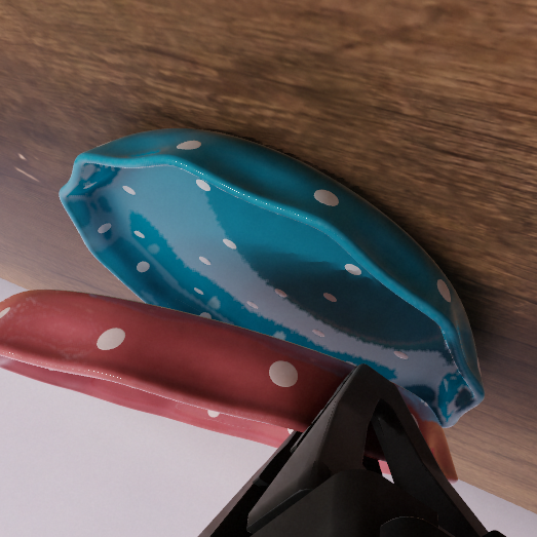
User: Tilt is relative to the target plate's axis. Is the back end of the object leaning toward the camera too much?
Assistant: No
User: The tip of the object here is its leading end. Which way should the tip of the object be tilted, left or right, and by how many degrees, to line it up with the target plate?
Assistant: Right, 14 degrees
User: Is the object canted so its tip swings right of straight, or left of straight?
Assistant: Left
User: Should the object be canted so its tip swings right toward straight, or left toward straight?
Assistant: Right
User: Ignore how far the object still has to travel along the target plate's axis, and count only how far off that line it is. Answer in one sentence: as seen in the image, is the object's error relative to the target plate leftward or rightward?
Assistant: Its error is leftward.
